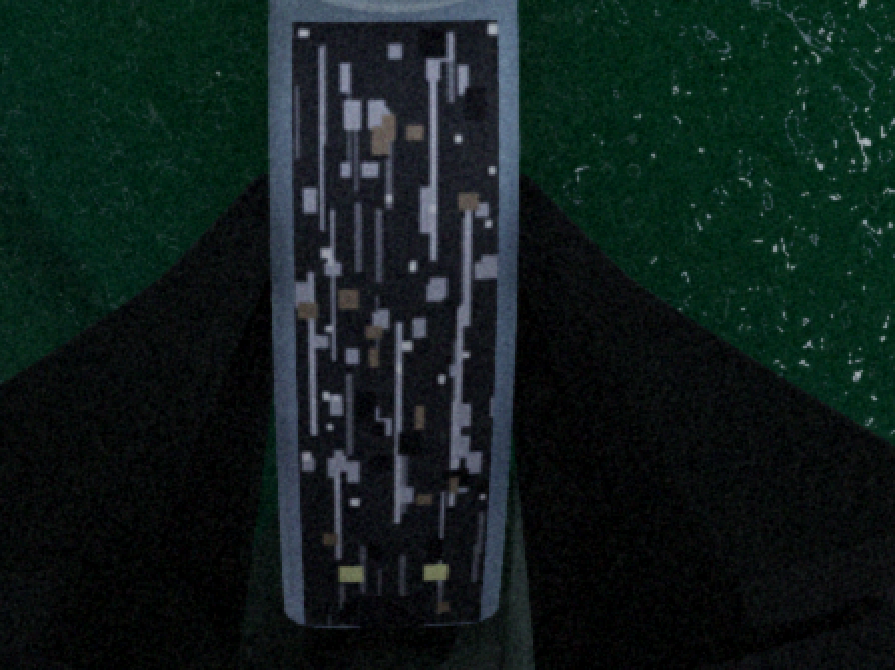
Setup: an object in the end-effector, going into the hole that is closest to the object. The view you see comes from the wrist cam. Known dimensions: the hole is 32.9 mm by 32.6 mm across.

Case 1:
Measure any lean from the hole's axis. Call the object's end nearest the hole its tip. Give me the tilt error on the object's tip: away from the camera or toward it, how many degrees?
Away from the camera, 4°
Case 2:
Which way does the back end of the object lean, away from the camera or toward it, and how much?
Toward the camera, 4 degrees.
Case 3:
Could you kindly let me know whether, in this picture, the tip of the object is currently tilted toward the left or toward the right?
The tip is tilted toward the left.
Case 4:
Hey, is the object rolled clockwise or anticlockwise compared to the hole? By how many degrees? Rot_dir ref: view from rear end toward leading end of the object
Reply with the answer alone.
11° anticlockwise
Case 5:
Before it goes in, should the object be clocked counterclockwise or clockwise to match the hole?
clockwise
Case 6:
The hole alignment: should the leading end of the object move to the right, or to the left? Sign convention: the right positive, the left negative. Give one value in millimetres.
-6.7
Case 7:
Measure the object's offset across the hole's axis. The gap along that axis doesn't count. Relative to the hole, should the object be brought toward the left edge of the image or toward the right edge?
It should be brought toward the left edge.
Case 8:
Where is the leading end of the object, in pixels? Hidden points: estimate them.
[389, 570]
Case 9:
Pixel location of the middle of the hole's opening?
[358, 612]
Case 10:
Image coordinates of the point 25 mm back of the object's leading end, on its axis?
[391, 448]
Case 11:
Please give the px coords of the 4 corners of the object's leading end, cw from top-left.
[297, 519], [476, 516], [503, 624], [281, 629]
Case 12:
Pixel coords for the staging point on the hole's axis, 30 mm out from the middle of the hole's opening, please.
[314, 470]
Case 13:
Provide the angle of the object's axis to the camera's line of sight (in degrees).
51
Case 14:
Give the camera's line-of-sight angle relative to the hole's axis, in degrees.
52
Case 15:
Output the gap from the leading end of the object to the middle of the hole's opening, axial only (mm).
6.9
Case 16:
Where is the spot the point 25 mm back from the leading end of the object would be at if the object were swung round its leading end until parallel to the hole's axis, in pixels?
[354, 448]
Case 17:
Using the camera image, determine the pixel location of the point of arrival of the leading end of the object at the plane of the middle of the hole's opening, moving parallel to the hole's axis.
[398, 600]
